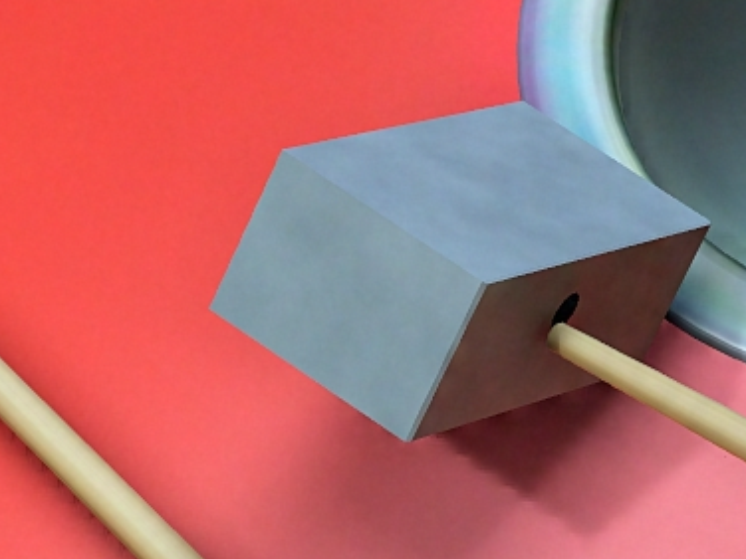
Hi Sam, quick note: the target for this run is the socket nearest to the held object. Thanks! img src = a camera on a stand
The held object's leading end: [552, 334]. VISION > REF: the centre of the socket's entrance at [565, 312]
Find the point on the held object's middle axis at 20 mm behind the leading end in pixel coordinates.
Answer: [670, 398]
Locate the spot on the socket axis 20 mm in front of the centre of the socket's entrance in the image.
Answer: [677, 385]
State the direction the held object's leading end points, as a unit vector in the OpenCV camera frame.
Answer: [-0.82, -0.45, 0.36]
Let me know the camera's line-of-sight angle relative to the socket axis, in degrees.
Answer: 71°
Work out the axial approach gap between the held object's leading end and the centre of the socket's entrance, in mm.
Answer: 2.2 mm
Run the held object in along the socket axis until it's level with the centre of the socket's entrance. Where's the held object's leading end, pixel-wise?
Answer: [540, 325]
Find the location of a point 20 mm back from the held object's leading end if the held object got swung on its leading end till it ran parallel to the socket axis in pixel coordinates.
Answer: [665, 408]
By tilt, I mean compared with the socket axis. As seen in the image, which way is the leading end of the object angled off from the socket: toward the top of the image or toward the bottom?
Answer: bottom
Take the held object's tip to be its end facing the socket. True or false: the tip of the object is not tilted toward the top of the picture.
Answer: True
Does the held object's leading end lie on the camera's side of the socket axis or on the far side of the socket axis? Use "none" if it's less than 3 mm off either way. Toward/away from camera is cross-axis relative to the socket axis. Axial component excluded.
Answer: camera's side
